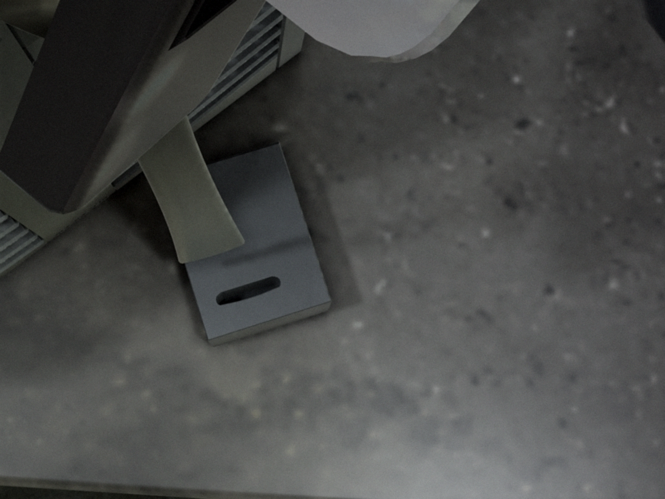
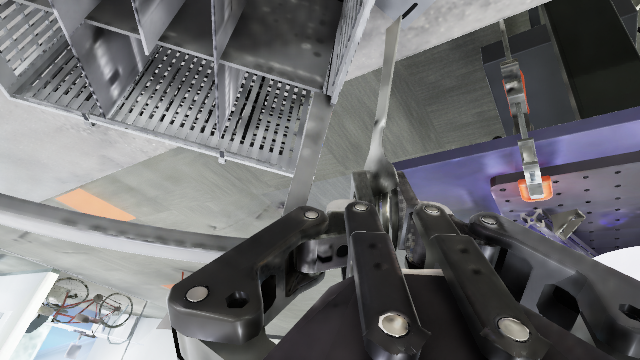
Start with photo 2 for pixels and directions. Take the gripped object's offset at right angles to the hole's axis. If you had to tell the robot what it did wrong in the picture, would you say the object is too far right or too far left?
I'd say it's too far left.
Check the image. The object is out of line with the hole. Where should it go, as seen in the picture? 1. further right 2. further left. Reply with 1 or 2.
1
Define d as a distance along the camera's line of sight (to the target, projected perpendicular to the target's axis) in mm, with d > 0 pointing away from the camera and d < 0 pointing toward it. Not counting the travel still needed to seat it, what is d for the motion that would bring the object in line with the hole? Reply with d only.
1.7
